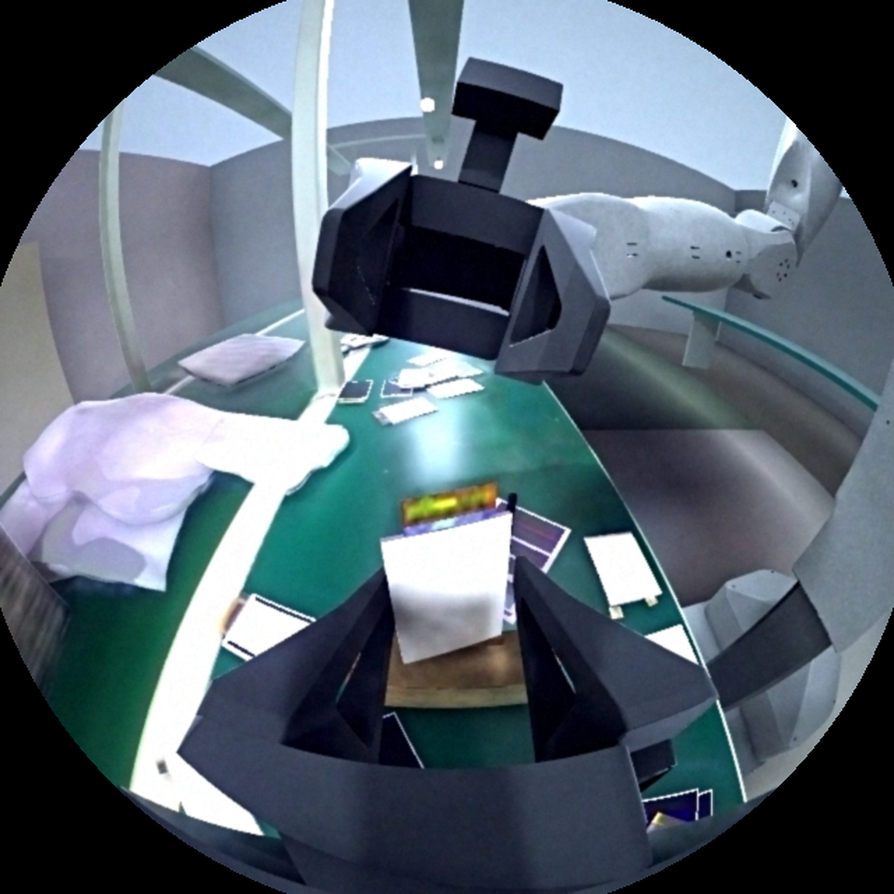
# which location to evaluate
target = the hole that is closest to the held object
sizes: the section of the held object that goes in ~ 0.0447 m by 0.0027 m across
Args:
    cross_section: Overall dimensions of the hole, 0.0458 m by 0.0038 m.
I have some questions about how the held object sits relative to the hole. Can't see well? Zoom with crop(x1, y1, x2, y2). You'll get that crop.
crop(340, 450, 630, 740)
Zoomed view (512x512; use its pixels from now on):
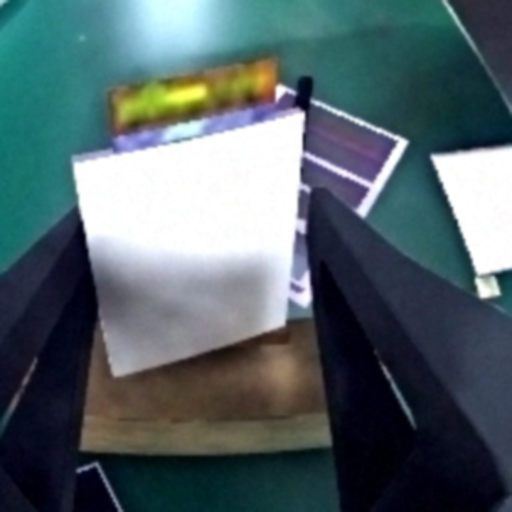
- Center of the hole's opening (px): (204, 341)
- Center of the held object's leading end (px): (200, 349)
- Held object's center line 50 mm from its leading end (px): (197, 194)
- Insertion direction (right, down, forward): [0.01, 0.83, 0.55]
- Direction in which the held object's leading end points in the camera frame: [0.02, 0.95, 0.31]
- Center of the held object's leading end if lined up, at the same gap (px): (204, 329)
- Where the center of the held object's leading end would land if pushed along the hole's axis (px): (200, 360)
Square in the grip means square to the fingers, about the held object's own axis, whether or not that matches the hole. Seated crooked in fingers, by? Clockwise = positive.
-21°
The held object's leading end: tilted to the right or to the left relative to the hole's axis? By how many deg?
Right, 1 degree
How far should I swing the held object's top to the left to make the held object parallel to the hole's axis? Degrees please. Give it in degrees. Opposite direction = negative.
-1
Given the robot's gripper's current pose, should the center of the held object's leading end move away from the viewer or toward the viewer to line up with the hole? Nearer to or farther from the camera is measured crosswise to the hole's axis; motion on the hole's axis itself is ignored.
Away
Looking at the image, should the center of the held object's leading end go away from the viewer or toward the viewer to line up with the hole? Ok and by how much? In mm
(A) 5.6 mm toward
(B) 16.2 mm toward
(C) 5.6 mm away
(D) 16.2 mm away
C
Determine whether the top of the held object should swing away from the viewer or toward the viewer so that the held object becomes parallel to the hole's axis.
Toward
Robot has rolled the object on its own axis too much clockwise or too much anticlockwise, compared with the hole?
anticlockwise
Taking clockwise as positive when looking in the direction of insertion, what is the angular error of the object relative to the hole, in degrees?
-20°
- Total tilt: 16 degrees
